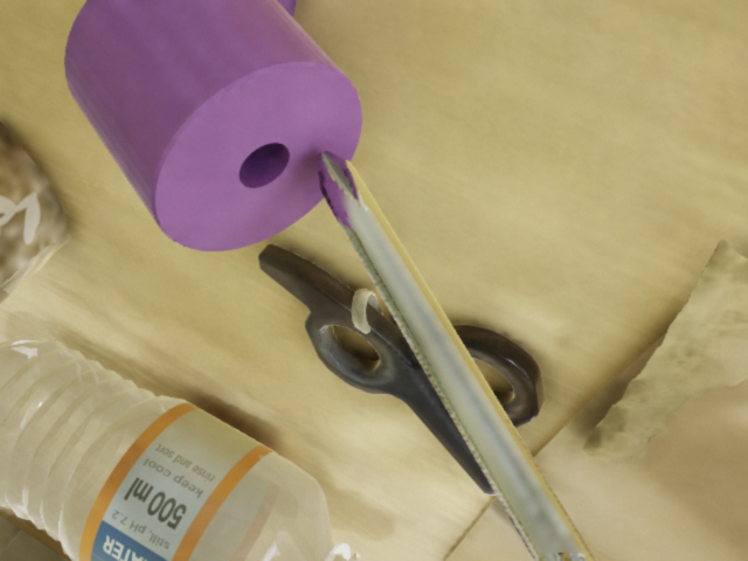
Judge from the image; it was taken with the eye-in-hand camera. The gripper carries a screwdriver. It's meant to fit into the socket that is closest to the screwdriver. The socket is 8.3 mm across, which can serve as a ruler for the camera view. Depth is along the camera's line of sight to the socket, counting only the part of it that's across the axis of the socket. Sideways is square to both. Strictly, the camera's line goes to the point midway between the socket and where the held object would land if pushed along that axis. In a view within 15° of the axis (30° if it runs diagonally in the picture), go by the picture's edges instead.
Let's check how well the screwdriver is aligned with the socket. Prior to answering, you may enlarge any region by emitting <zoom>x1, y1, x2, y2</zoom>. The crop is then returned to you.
<zoom>200, 50, 500, 350</zoom>
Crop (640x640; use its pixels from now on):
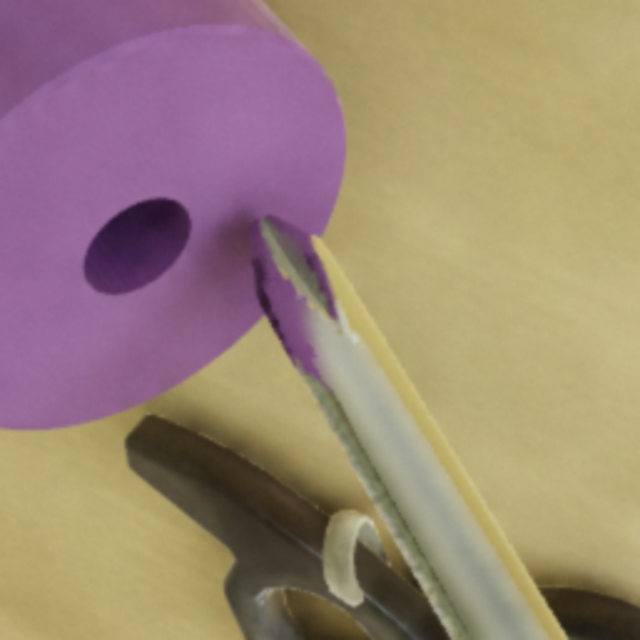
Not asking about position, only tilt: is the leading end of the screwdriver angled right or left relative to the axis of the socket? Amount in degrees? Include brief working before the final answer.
Leading end at (263, 225)
30 mm back along its center line: (469, 572)
If it were straight, that would be at (525, 537)
The difference has a component of 65.3 px left
At about 16.37 px/mm, that's 65.3 / 16.37 = 4.0 mm
Its rear end leans asin(4.0 / 30) = 8° that way, so its leading end points right
Answer: right, 8°
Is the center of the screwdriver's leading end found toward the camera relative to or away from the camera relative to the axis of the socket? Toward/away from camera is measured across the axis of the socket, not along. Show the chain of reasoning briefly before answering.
Leading end at (263, 225), socket at (137, 247)
Gap along the axis ≈ 2.2 mm
Pushed straight in, it lands at (246, 205)
Its miss has a component of 36.7 px away from the camera
Scale that way ≈ 8.84 px/mm
Offset = 36.7 / 8.84 = 4.2 mm
Answer: away
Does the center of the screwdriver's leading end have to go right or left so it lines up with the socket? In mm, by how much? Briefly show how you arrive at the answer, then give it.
Leading end at (263, 225), socket at (137, 247)
Gap along the axis ≈ 2.2 mm
Pushed straight in, it lands at (246, 205)
Its miss has a component of 110.6 px right
Scale that way ≈ 14.7 px/mm
Offset = 110.6 / 14.7 = 7.5 mm
Answer: left, 7.5 mm
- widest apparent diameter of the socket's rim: 123 px
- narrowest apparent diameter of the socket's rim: 75 px
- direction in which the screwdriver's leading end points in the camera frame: [-0.45, -0.77, 0.45]
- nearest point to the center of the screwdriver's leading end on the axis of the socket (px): (154, 268)
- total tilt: 8°
